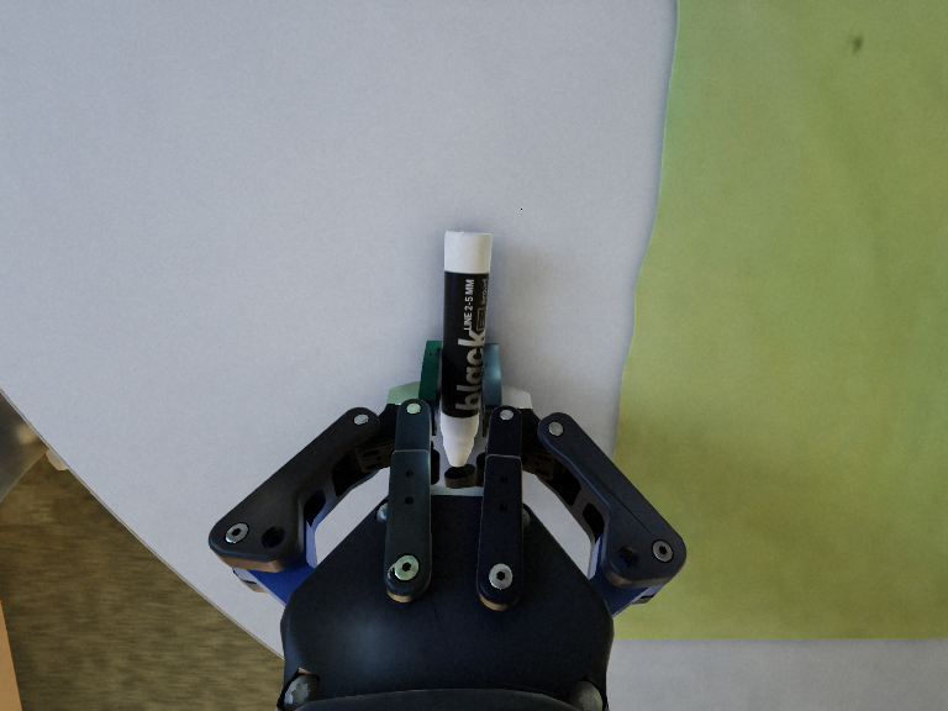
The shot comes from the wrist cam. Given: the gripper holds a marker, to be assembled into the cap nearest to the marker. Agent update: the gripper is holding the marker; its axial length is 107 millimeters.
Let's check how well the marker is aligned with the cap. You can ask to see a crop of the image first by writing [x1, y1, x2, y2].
[370, 370, 520, 520]
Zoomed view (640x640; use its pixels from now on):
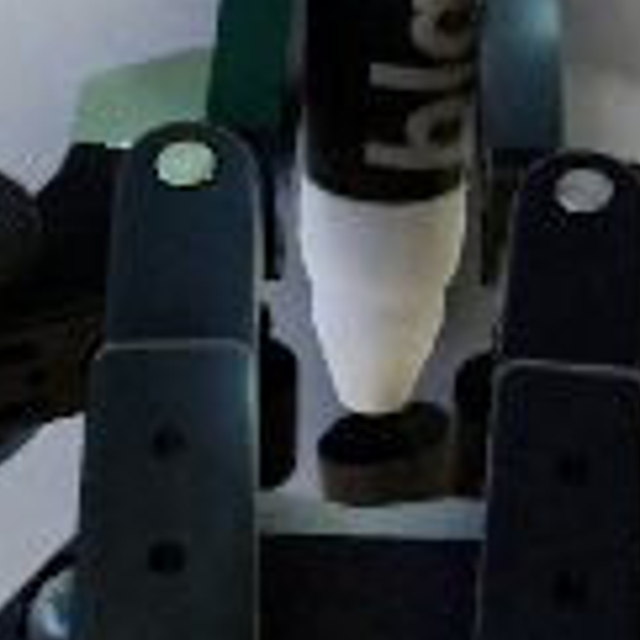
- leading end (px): (373, 394)
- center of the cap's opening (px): (383, 433)
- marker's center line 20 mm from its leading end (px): (380, 236)
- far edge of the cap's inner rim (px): (377, 405)
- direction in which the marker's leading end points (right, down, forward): [-0.05, 0.95, 0.31]
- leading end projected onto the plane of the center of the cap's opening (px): (382, 433)
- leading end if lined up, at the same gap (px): (374, 394)
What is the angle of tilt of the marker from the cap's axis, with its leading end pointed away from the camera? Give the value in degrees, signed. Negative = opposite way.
8
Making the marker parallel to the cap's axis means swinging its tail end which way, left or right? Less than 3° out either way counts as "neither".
left
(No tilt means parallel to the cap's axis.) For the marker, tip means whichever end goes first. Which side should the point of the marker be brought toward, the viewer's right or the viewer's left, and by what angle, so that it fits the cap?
The viewer's right, 13°
